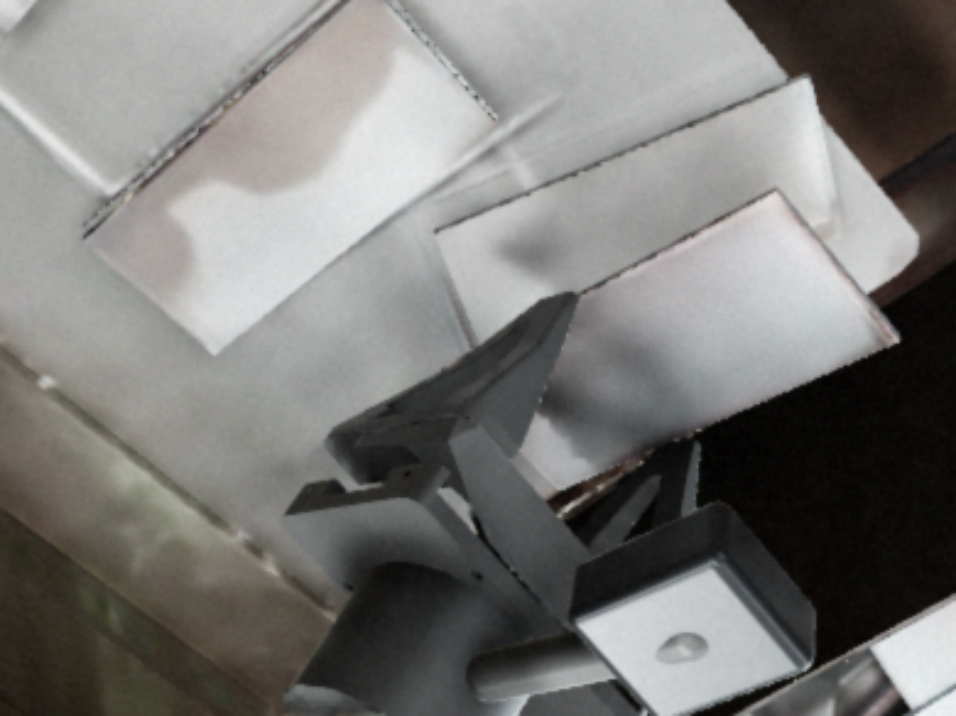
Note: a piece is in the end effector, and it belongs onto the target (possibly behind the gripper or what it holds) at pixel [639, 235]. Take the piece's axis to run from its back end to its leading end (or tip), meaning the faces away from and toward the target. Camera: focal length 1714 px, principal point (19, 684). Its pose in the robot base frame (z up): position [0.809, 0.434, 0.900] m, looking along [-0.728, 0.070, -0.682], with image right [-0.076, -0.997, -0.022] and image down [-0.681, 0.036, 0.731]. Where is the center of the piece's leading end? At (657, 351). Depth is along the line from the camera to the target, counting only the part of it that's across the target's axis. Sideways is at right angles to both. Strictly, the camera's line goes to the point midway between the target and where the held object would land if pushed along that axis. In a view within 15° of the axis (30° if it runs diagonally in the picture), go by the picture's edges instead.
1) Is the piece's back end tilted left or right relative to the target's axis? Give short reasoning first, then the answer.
Leading end at (657, 351)
10 mm back along its center line: (652, 373)
If it were straight, that would be at (665, 371)
The difference has a component of 12.3 px left
At about 3.68 px/mm, that's 12.3 / 3.68 = 3.3 mm
Its back end leans asin(3.3 / 10) = 19° that way, so its leading end points right
=> Left

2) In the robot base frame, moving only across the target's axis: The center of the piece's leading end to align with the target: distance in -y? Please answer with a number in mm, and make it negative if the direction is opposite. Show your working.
Move right ≈ 7.3 mm, along [0.45, -0.89, 0.00]
Move away from the camera ≈ -3.3 mm, along [-0.89, -0.45, 0.00]
y: 7.3 × -0.89 + -3.3 × -0.45 = -5.0 mm
=> 5.0

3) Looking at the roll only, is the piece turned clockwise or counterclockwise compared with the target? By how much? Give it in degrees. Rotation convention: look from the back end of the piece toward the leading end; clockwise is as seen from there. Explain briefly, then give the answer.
Across its leading end, its midline runs from (503, 426) to (840, 262)
Matched to the target, that would run from (472, 380) to (868, 318)
So it's rolled about 21° counterclockwise
=> Counterclockwise, 21°

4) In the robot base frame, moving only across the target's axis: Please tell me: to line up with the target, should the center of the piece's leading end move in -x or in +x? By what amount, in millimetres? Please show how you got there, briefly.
Move right ≈ 7.3 mm, along [0.45, -0.89, 0.00]
Move away from the camera ≈ -3.3 mm, along [-0.89, -0.45, 0.00]
x: 7.3 × 0.45 + -3.3 × -0.89 = 6.2 mm
=> +x, 6.2 mm

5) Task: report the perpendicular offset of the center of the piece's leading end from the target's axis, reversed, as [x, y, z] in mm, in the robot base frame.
[6.2, -5.0, 0.0]

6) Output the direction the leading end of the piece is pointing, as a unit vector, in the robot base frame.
[0.09, -0.33, -0.94]

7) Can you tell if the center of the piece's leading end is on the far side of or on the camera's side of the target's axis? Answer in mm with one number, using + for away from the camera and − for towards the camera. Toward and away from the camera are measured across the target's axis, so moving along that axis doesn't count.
3.3

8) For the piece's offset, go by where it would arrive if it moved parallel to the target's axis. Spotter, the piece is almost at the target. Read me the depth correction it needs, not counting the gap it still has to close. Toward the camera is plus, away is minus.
+3.3 mm

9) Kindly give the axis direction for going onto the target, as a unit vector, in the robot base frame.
[0.00, 0.00, -1.00]

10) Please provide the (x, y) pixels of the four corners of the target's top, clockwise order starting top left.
(432, 234), (811, 75), (846, 237), (490, 373)

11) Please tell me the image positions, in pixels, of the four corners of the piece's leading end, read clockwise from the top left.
(443, 365), (777, 185), (900, 335), (560, 485)

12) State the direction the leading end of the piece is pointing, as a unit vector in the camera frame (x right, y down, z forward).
[0.34, -0.76, 0.55]

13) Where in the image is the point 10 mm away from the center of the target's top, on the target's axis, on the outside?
(646, 253)

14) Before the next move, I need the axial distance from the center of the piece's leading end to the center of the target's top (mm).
52.2 mm

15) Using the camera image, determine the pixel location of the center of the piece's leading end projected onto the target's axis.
(678, 333)

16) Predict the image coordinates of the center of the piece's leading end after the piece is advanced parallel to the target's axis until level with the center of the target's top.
(619, 253)
